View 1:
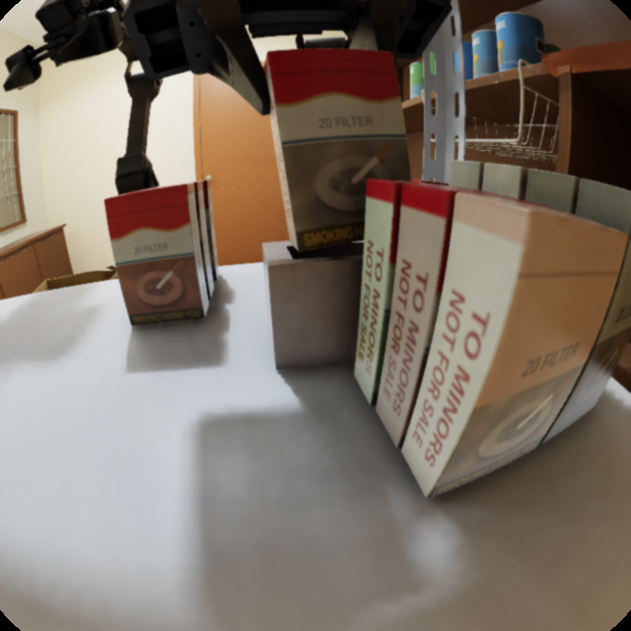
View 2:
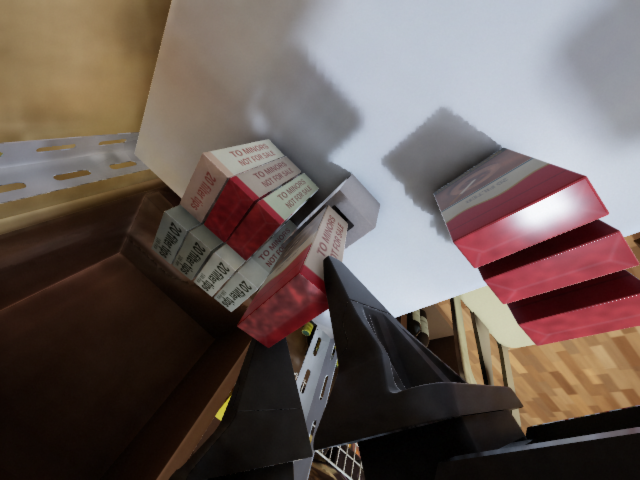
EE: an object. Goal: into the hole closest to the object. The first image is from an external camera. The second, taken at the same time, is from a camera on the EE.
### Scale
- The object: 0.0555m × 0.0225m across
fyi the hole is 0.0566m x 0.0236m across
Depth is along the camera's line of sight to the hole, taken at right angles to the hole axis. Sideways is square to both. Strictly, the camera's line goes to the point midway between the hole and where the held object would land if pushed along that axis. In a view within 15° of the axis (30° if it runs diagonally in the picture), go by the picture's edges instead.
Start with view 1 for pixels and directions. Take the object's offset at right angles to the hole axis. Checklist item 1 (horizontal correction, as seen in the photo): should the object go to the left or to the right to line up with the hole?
Left
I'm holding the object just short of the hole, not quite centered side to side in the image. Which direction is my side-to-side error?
Rightward.
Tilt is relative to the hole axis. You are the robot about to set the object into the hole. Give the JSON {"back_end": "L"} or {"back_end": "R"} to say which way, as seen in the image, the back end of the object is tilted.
{"back_end": "L"}
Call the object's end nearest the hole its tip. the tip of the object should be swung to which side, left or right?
left
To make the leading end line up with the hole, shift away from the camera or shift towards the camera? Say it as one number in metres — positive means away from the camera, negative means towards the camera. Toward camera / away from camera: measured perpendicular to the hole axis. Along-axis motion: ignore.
0.0035
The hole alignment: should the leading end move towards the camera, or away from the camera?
away
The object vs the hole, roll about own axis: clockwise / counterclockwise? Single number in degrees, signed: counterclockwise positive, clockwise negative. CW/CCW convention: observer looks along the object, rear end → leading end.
1
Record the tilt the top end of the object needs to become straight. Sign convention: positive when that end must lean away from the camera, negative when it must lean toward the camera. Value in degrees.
-2°
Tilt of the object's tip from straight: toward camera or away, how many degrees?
Toward, 2°
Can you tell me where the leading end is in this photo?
[352, 237]
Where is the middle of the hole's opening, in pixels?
[347, 248]
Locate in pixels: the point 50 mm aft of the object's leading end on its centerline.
[338, 130]
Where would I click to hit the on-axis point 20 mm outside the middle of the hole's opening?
[348, 207]
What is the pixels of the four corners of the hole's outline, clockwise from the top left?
[285, 246], [389, 241], [410, 253], [293, 259]
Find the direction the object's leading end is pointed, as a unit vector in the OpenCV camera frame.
[0.14, 0.90, 0.42]
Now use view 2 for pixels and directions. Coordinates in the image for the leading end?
[315, 235]
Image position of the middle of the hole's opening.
[321, 234]
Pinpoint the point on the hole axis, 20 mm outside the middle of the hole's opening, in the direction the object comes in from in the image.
[314, 246]
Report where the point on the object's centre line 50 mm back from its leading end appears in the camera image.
[300, 270]
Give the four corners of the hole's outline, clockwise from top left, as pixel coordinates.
[293, 242], [334, 204], [354, 225], [311, 259]
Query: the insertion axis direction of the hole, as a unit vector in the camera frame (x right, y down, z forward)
[0.31, -0.49, 0.81]
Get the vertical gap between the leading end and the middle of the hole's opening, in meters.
0.0066 m
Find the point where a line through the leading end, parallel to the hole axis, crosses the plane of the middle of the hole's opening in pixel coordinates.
[318, 231]
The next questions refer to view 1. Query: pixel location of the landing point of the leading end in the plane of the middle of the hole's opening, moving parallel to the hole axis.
[351, 250]
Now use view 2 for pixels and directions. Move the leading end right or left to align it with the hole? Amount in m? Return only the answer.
right, 0.0040 m
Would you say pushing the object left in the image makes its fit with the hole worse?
Yes
